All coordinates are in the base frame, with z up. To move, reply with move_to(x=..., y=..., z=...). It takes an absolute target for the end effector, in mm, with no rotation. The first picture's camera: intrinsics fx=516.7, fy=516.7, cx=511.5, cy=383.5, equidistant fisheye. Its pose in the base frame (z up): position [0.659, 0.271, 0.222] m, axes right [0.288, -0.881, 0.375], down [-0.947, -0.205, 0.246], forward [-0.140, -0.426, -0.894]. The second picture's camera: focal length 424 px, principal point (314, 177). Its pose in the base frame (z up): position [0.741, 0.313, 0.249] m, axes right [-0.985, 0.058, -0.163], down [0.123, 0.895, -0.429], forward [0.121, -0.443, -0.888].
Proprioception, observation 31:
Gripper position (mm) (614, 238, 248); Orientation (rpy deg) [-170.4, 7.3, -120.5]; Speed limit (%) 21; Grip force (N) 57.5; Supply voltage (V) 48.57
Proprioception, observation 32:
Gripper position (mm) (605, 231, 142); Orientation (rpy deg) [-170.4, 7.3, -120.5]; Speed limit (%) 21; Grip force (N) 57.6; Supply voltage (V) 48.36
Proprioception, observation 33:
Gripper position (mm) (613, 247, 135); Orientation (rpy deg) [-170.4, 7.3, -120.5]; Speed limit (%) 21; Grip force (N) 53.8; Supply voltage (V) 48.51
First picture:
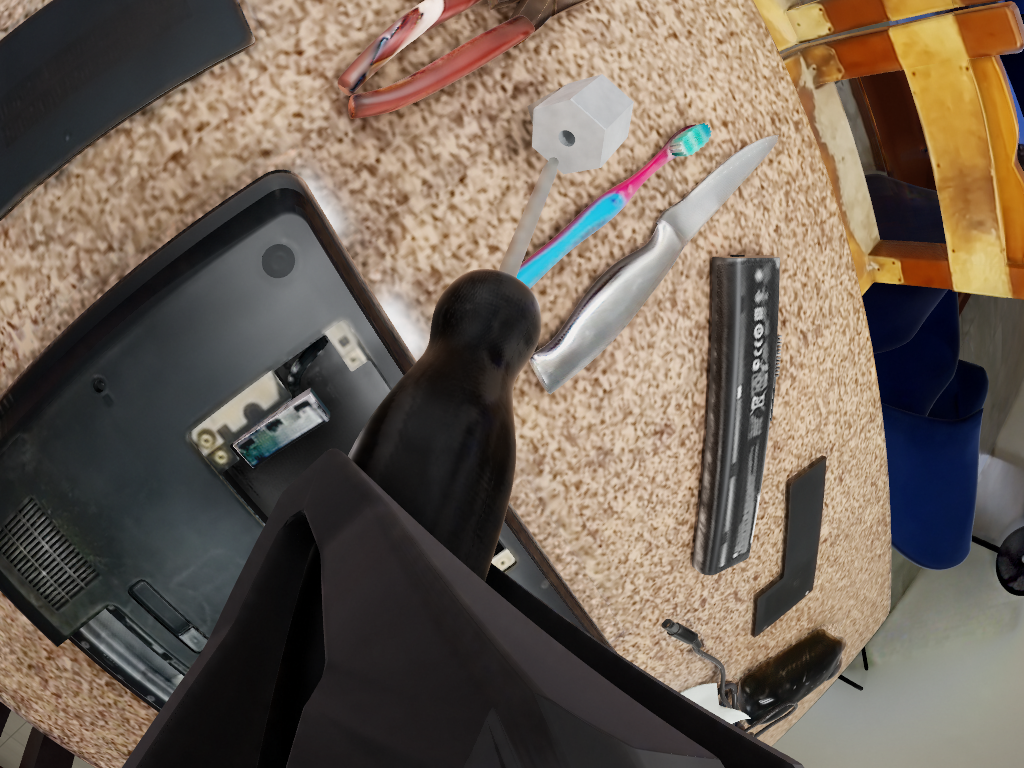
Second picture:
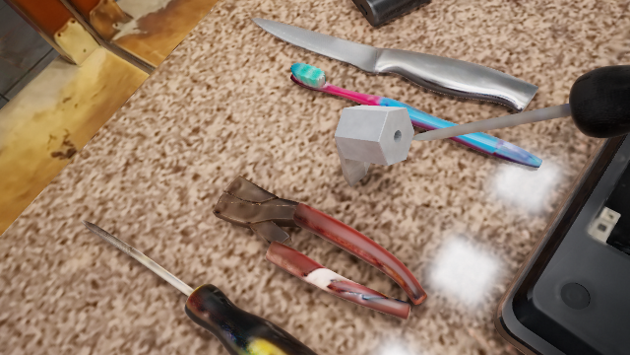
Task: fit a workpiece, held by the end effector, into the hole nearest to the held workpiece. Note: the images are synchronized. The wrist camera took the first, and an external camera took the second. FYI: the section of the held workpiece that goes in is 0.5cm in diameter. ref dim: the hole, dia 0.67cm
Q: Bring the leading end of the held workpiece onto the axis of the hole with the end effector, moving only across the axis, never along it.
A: move_to(x=617, y=249, z=141)
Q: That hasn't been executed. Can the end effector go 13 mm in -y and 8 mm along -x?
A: move_to(x=605, y=234, z=135)
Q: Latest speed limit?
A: 21%
